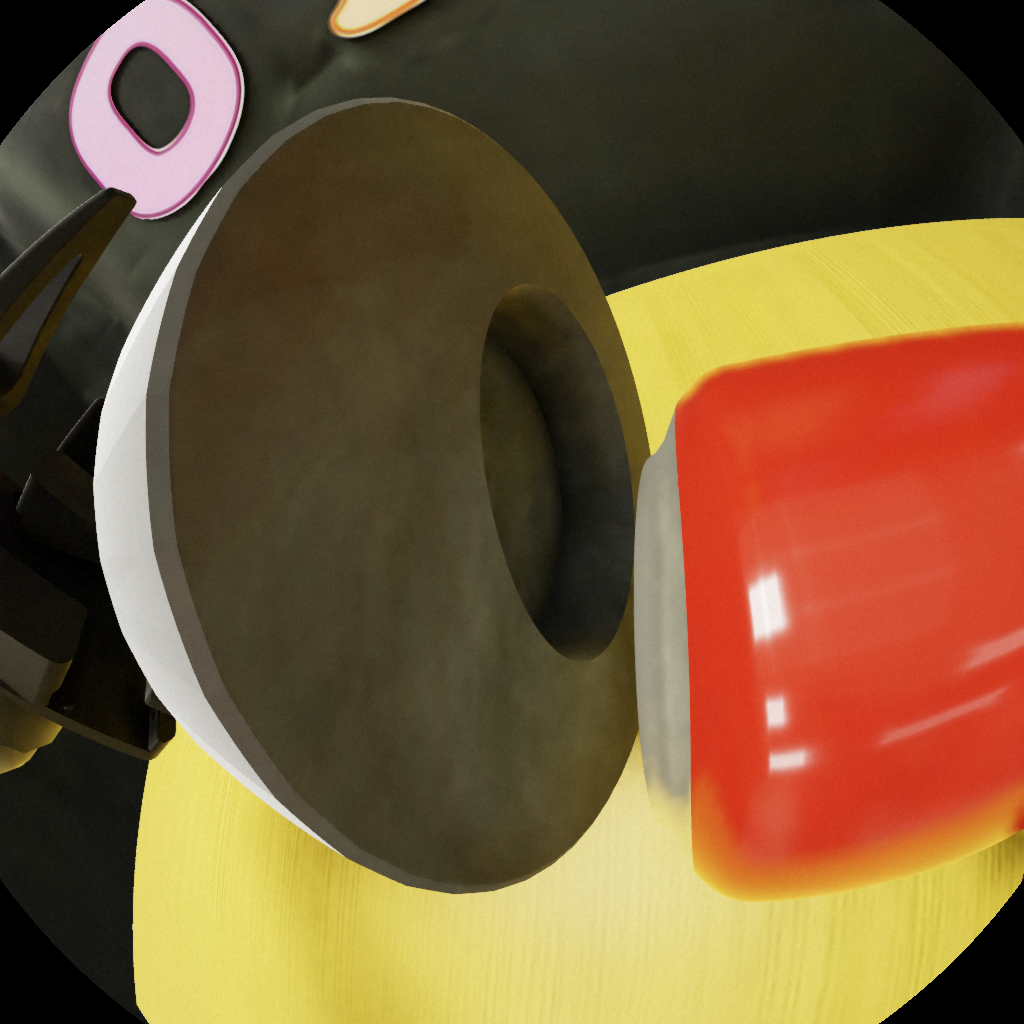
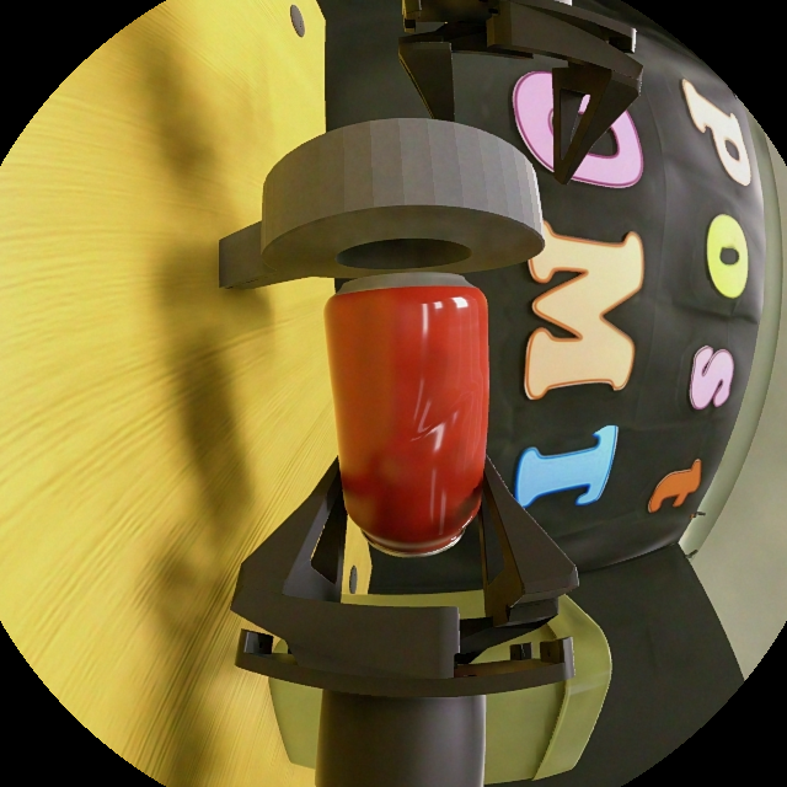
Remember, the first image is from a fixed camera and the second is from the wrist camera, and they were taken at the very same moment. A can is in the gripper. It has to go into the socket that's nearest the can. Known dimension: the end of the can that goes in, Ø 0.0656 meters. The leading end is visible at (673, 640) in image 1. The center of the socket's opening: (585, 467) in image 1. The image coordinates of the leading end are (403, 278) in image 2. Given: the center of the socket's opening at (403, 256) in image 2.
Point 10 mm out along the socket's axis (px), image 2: (404, 275)
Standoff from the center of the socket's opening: 16.7 mm
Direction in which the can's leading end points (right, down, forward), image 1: [-0.87, 0.15, 0.46]
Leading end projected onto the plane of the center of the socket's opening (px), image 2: (401, 239)
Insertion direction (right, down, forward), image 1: [-0.86, 0.11, 0.49]
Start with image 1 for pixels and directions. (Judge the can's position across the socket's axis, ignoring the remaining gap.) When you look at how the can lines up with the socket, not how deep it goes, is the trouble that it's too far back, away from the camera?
No
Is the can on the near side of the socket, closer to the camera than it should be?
Yes
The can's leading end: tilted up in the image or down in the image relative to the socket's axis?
Down
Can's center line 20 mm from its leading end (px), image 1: (821, 623)
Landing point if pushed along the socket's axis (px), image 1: (559, 640)
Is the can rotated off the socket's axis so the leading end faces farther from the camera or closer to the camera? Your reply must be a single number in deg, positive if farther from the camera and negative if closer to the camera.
-2
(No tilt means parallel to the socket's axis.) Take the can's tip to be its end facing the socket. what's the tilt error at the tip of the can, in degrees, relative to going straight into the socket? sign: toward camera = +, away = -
+2°
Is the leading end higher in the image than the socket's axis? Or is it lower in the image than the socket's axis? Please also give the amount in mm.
27.6 mm lower
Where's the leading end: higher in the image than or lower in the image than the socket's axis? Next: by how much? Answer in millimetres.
27.6 mm lower
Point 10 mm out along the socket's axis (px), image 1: (638, 459)
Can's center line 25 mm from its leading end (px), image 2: (406, 340)
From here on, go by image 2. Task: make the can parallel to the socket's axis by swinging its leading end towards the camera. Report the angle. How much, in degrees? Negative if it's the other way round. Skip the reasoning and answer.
-3
